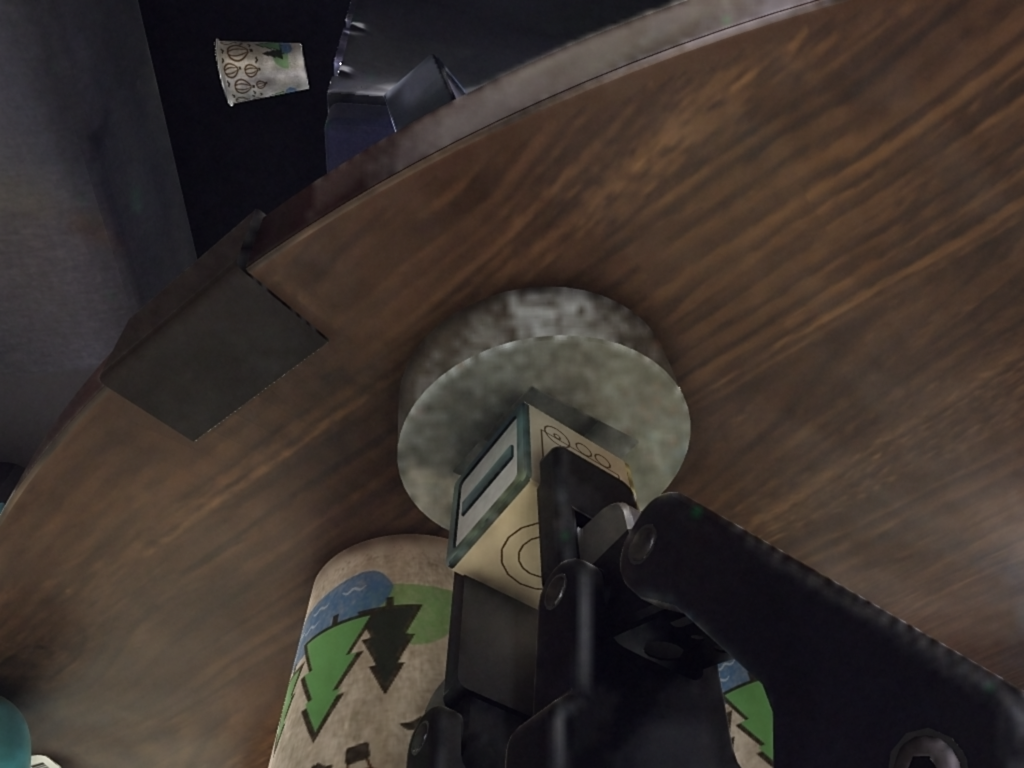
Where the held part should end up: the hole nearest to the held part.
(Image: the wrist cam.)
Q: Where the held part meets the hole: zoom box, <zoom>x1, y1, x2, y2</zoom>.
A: <zoom>320, 290, 650, 620</zoom>
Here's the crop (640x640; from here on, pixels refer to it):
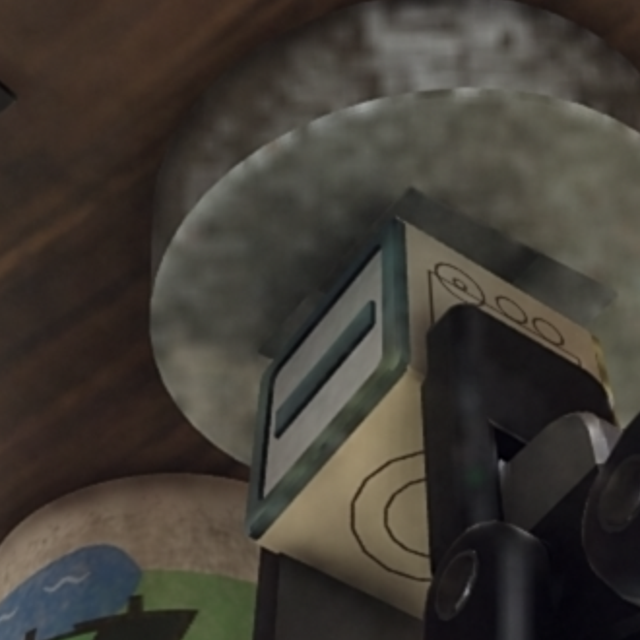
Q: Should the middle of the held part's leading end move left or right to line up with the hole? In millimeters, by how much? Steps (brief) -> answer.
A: Leading end at [428, 355], hole at [438, 323]
Gap along the axis ≈ 5.5 mm
Pushed straight in, it lands at [422, 323]
Its miss has a component of 15.6 px left
Scale that way ≈ 7.84 px/mm
Offset = 15.6 / 7.84 = 2.0 mm
Answer: right, 2.0 mm
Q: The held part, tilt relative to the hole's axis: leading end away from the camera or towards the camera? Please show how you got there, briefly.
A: If it were straight, the held part would be seen about 47° from end-on
It's seen about 37° from end-on
Its rear end leans 47 - 37 = 10° towards the camera, so its leading end points away from the camera
Answer: away
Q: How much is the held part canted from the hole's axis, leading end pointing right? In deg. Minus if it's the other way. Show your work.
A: Leading end at [428, 355]
10 mm back along its center line: [431, 405]
If it were straight, that would be at [439, 416]
The difference has a component of 6.1 px left
At about 8.41 px/mm, that's 6.1 / 8.41 = 0.7 mm
Its rear end leans asin(0.7 / 10) = 4° that way, so its leading end points right
Answer: 4
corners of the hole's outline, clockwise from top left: [408, 185], [620, 293], [463, 439], [255, 352]
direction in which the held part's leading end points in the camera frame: [0.00, -0.49, 0.87]
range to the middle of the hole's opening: 18.3 cm
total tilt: 12°
